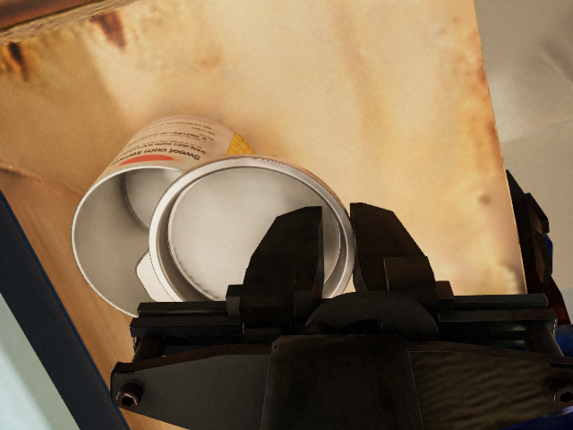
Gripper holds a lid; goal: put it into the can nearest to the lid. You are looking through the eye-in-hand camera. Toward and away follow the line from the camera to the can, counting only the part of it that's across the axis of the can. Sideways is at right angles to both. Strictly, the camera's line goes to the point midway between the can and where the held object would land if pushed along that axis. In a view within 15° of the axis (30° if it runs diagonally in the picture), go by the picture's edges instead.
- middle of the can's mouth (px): (161, 249)
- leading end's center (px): (254, 238)
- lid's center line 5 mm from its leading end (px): (252, 246)
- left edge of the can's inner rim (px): (75, 220)
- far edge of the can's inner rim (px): (139, 317)
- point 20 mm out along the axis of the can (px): (145, 282)
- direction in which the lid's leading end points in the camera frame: [0.05, -0.47, 0.88]
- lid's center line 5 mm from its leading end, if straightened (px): (252, 246)
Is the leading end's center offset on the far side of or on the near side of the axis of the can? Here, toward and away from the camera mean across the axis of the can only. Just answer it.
near side
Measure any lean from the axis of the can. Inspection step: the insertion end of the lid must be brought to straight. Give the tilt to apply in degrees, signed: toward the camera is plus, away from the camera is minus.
-2°
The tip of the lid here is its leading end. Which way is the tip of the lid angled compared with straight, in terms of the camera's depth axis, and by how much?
Toward the camera, 2°
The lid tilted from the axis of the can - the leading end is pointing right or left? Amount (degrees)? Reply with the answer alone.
1° left
